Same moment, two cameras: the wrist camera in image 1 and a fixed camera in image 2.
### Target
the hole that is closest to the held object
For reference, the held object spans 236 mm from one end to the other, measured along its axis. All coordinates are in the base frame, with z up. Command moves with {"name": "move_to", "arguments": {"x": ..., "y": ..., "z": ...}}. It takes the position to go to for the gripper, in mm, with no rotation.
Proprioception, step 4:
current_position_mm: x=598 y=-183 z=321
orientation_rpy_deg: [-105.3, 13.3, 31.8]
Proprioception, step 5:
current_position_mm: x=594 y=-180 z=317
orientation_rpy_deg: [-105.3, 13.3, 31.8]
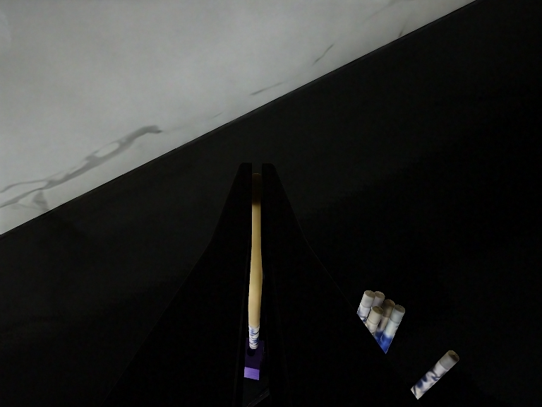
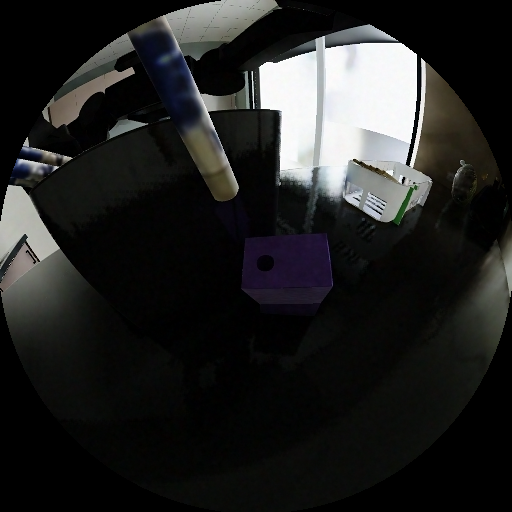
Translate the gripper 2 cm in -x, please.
{"name": "move_to", "arguments": {"x": 574, "y": -180, "z": 317}}
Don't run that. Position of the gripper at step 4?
x=598 y=-183 z=321
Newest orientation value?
[-105.3, 13.3, 31.8]
